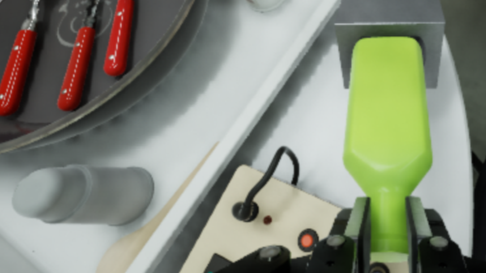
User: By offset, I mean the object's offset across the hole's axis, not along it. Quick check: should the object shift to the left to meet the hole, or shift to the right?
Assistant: It should shift to the right.
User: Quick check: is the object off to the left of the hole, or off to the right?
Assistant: It's off to the left.
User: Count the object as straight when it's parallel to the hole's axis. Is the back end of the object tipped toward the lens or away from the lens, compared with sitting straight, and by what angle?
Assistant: Away from the lens, 8°
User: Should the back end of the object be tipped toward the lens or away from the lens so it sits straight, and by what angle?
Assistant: Toward the lens, 8°
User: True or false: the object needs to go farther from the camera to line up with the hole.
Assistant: True
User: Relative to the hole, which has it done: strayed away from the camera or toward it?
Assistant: toward
